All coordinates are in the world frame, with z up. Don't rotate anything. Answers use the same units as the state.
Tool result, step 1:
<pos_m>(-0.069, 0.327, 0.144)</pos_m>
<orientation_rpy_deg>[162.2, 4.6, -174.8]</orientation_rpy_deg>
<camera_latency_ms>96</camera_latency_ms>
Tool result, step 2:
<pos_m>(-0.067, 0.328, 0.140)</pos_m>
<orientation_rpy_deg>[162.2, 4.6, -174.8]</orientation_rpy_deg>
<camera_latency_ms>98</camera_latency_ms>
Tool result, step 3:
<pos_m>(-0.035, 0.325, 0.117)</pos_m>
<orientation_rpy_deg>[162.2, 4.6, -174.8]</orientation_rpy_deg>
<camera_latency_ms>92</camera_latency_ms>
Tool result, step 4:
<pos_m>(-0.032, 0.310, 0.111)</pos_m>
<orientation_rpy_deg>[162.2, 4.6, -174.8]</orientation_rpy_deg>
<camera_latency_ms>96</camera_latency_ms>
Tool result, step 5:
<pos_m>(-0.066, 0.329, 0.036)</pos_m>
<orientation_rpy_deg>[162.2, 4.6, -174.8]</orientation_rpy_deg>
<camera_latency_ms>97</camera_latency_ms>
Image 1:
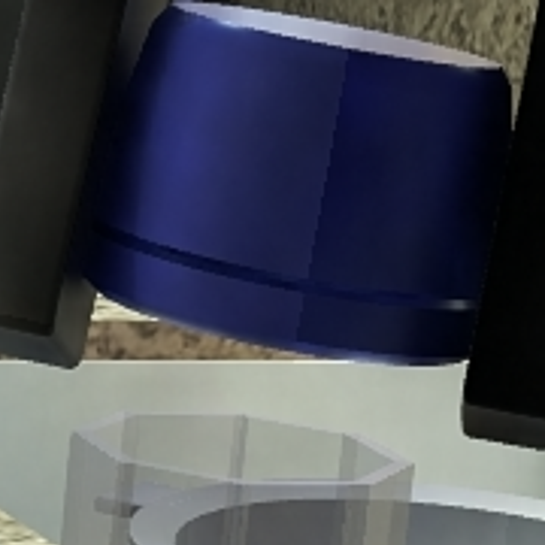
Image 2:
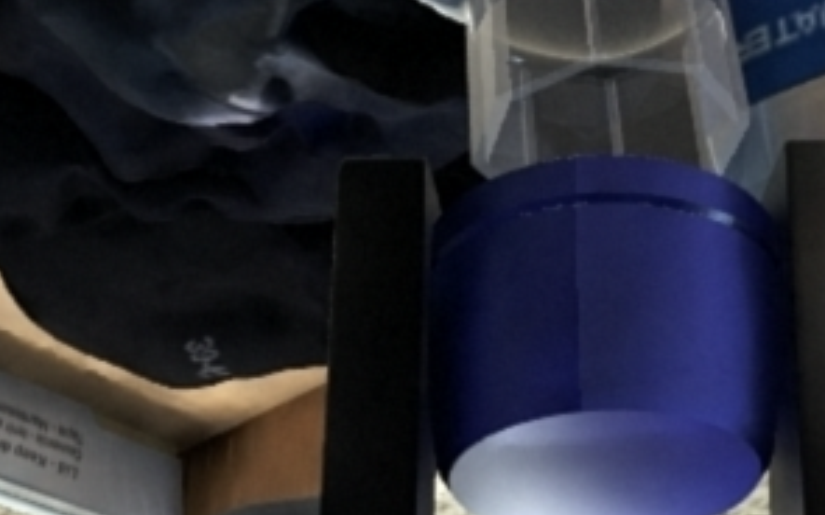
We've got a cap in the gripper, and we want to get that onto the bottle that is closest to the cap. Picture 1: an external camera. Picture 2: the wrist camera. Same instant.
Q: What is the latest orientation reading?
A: [162.2, 4.6, -174.8]

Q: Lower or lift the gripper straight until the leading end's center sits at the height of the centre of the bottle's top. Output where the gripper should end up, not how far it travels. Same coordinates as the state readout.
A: (-0.066, 0.329, 0.026)
